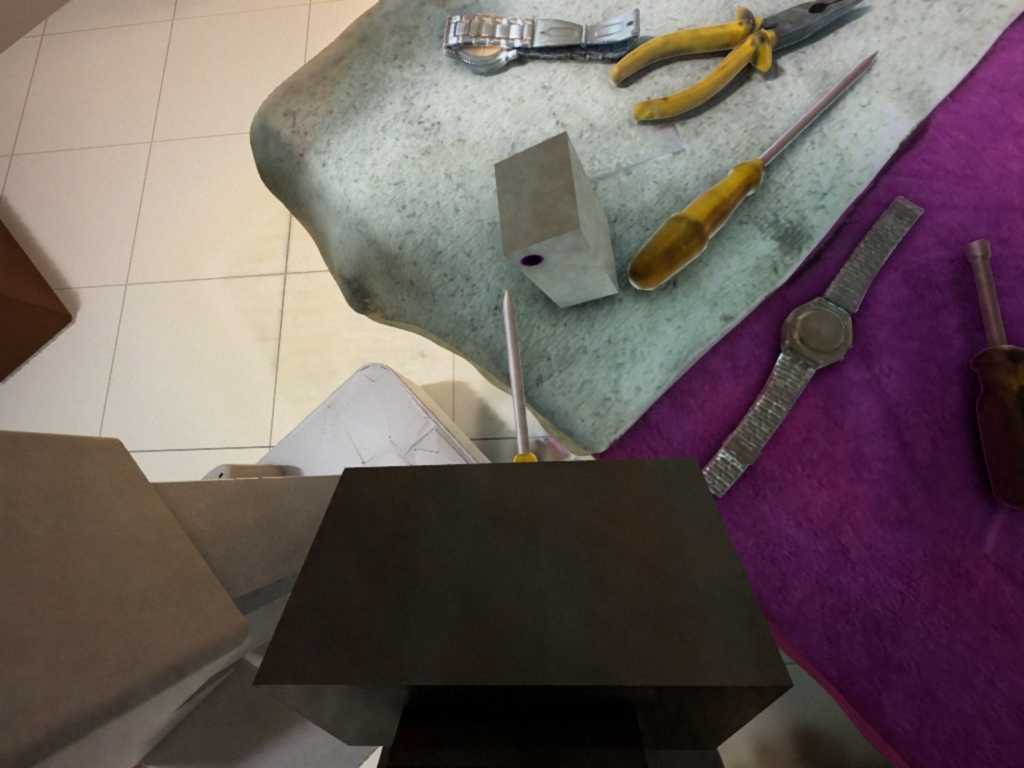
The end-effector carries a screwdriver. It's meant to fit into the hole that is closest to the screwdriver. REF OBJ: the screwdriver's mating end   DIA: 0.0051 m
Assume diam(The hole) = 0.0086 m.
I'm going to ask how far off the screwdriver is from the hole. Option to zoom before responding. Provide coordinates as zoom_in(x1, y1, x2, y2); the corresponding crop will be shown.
zoom_in(460, 230, 580, 350)
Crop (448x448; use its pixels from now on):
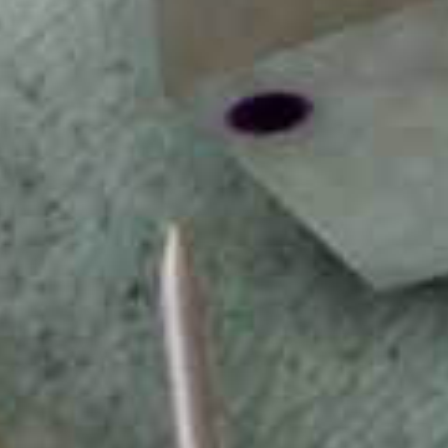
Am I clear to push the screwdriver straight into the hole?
No. Swing the screwdriver's tail end 7 degrees closer to the camera, pivoting on its leading end. Shift the screwdriver 12.2 mm right and 1.4 mm farther from the camera. Then slide it straight in.
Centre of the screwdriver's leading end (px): (175, 224)
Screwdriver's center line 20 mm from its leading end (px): (193, 394)
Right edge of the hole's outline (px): (305, 109)
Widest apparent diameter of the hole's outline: 74 px
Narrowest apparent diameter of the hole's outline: 36 px
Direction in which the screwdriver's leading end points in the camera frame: [-0.10, -0.99, 0.08]
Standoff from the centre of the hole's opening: 13.1 mm
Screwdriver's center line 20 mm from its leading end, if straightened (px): (192, 388)
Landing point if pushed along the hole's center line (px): (164, 121)
